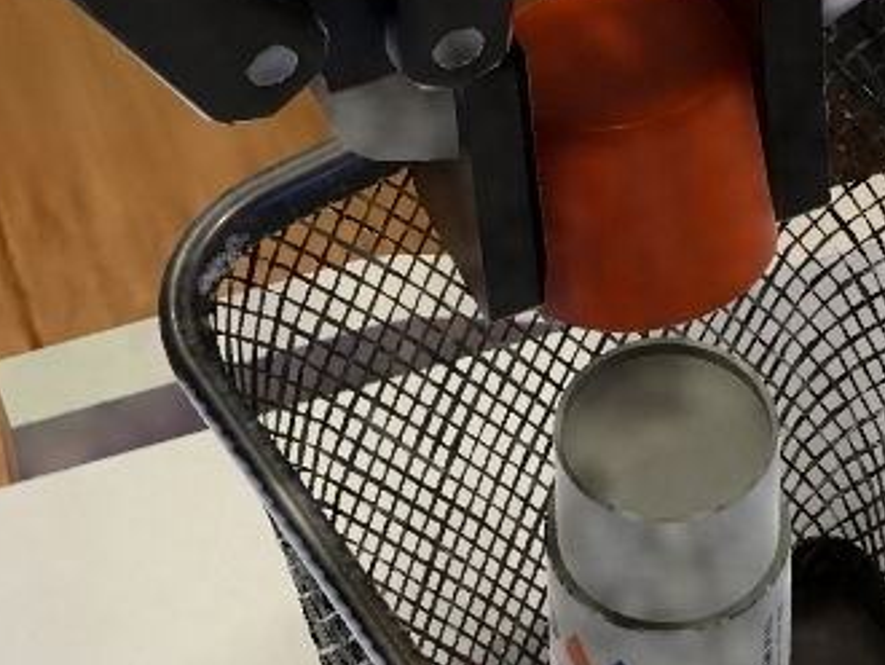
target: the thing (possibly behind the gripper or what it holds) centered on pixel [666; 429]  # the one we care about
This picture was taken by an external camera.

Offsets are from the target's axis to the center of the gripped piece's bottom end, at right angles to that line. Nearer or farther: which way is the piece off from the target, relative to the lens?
Farther

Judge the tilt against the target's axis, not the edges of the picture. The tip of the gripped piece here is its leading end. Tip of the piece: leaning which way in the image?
Right

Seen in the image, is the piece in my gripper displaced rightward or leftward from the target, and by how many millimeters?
Leftward, 1.8 mm

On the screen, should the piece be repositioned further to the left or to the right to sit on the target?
It should be repositioned further to the right.

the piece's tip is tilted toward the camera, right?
yes
